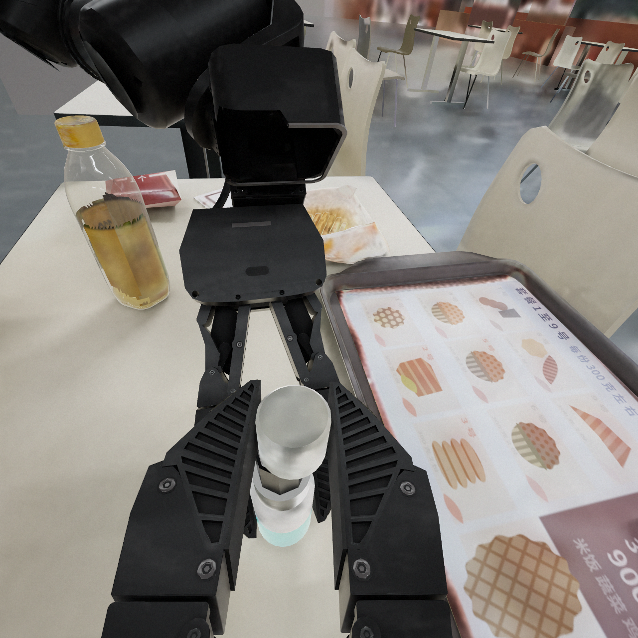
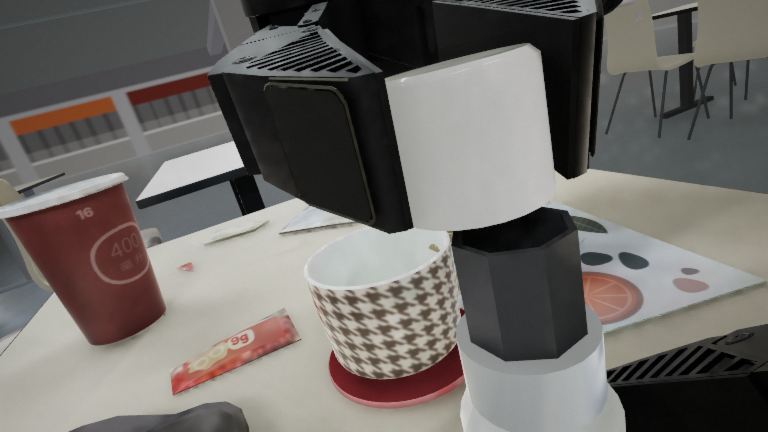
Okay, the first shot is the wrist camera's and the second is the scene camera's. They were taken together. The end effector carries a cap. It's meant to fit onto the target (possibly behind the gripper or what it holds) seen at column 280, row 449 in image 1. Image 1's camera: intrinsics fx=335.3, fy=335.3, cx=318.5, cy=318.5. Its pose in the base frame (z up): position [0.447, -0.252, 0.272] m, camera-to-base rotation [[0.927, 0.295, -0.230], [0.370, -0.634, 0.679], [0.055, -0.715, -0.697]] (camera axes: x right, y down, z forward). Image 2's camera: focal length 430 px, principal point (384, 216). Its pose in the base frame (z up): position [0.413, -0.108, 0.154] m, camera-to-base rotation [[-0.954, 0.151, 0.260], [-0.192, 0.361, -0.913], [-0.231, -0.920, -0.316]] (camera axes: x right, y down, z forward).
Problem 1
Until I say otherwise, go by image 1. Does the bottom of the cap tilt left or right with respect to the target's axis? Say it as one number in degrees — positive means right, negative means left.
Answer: -1
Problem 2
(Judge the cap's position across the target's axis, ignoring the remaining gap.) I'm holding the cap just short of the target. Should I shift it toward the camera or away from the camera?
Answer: I should shift it away from the camera.
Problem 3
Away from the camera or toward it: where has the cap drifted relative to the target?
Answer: Toward it
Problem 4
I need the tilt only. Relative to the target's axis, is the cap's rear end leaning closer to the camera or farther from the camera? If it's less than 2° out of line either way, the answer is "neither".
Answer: neither
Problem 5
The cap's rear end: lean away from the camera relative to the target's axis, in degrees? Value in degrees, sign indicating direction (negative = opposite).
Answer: 1
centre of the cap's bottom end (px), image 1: (292, 444)
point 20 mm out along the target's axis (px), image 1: (279, 428)
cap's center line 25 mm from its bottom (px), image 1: (293, 415)
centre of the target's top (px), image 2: (510, 227)
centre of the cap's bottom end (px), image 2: (473, 197)
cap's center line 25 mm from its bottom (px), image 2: (449, 67)
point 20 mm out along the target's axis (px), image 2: (495, 129)
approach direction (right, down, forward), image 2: [0.23, 0.92, 0.32]
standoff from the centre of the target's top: 7.8 mm
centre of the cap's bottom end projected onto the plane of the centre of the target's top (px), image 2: (480, 233)
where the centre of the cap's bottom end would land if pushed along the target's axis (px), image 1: (292, 452)
